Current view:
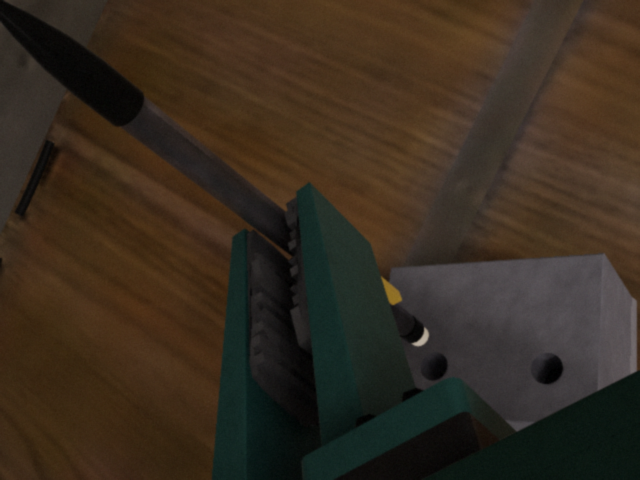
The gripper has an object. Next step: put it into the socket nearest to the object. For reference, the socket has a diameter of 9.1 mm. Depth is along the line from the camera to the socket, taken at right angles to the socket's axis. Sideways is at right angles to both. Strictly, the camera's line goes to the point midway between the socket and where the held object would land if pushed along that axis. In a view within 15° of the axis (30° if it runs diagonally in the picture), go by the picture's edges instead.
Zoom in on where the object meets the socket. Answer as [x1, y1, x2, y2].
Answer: [390, 290, 500, 400]
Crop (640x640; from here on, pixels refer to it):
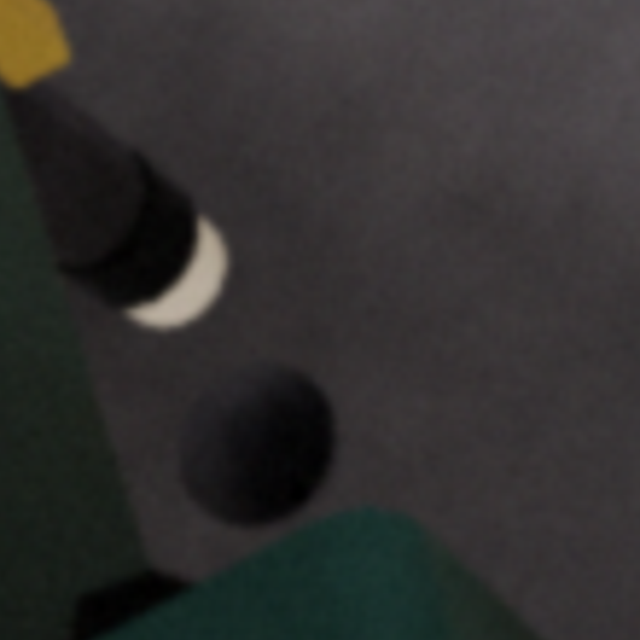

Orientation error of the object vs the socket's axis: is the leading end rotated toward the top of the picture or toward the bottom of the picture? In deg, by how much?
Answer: 1° down

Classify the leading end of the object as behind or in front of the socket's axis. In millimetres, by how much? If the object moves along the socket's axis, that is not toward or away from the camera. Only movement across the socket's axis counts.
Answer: 3.6 mm behind

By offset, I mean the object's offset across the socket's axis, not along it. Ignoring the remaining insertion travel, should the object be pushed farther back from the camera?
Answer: No.

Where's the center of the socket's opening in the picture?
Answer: [255, 444]

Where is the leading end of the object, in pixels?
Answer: [177, 275]

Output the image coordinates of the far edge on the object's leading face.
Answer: [137, 246]

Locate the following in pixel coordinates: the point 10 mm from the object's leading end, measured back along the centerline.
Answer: [88, 205]

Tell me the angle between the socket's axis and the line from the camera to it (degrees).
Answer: 31

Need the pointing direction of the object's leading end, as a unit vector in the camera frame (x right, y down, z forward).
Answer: [0.55, 0.45, 0.71]

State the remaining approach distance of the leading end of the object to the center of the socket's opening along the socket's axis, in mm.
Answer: 10.0 mm

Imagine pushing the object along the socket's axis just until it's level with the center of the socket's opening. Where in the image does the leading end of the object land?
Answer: [260, 338]

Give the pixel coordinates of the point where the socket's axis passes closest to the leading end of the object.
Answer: [172, 384]
